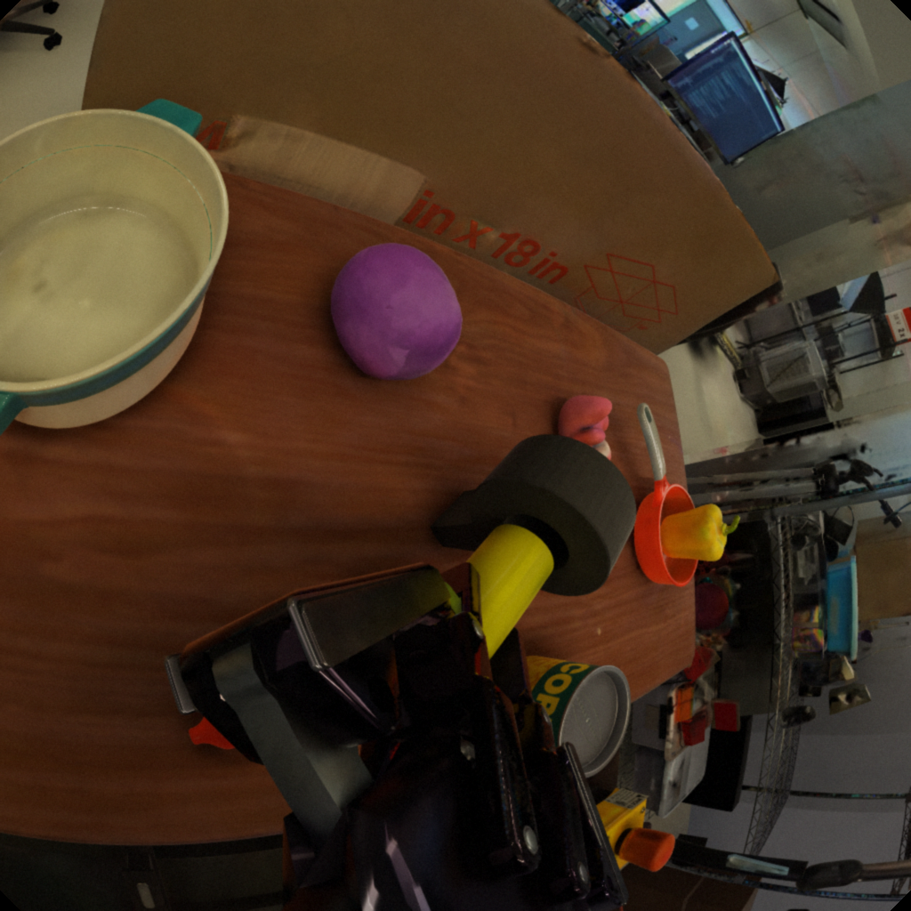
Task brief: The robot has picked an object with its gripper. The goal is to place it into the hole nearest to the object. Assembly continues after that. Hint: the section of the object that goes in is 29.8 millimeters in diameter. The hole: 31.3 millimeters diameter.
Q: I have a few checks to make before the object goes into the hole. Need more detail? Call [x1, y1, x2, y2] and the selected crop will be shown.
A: [440, 480, 590, 630]
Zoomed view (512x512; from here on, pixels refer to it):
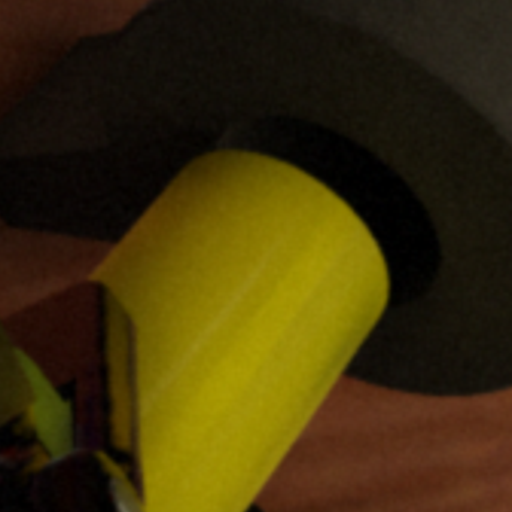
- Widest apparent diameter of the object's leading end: 245 px
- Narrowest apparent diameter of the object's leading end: 142 px
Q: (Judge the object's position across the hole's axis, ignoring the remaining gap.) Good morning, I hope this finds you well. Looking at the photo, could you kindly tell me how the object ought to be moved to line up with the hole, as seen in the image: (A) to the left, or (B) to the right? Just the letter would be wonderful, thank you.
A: B
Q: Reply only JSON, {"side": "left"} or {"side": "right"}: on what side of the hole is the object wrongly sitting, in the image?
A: {"side": "left"}
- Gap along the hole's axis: 5 mm
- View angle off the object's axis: 55 degrees
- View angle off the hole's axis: 56 degrees
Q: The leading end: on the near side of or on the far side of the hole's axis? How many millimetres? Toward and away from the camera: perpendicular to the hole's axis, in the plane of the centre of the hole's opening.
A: 3 mm to the far side
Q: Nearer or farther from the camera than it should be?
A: farther
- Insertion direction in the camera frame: [0.59, -0.56, 0.59]
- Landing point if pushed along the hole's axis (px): (300, 215)
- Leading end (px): (279, 244)
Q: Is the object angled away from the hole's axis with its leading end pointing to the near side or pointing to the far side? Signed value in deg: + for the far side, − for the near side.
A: 3
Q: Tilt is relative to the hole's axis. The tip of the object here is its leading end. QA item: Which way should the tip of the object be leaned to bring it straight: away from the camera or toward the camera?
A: The tip should be leaned 3° toward the camera.
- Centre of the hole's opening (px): (324, 215)
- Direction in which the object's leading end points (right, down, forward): [0.58, -0.52, 0.63]
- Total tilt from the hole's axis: 3 degrees
